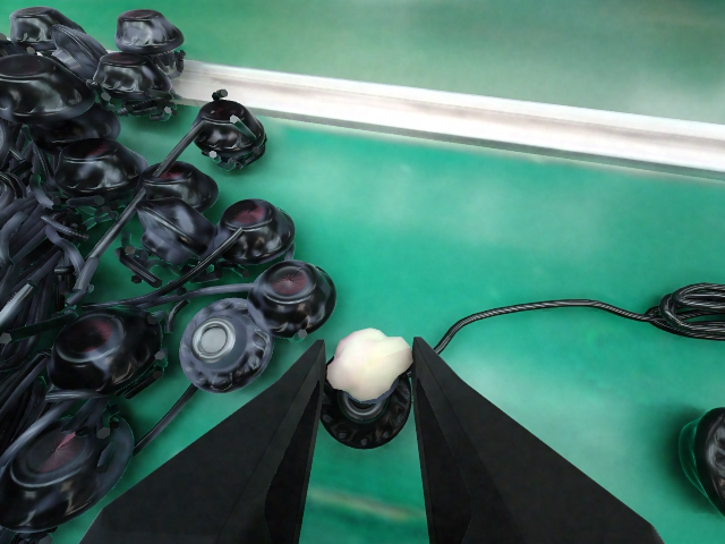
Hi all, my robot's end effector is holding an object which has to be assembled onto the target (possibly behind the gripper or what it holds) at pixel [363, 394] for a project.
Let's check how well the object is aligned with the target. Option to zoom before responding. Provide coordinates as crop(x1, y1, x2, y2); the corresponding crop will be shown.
crop(290, 290, 450, 450)
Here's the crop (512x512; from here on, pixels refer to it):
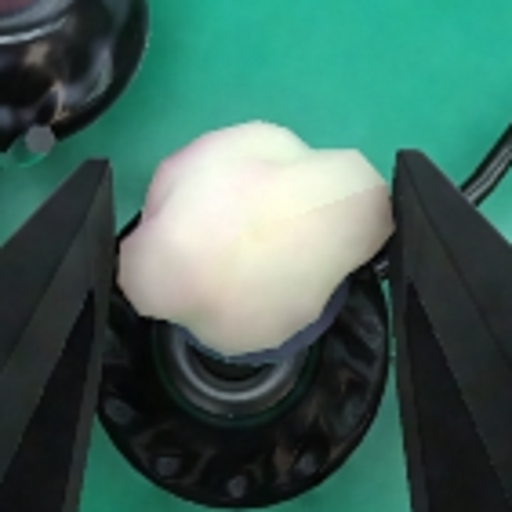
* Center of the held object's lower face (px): (250, 253)
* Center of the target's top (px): (234, 333)
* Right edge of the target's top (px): (312, 333)
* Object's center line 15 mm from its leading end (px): (249, 242)
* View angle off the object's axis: 4 deg
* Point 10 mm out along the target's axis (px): (232, 334)
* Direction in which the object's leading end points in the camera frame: [0.02, 0.38, 0.93]
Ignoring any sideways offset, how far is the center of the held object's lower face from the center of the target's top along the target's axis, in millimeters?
Unclear when looking along the axis: roughly 0 to 5 mm. A side view would settle it.
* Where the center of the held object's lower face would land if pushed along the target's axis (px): (250, 254)
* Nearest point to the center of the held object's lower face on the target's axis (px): (234, 333)
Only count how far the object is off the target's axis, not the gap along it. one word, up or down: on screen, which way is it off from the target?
up
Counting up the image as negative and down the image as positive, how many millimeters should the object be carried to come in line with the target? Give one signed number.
+9.1 mm
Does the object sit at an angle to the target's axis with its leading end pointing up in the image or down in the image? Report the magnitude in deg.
0 deg
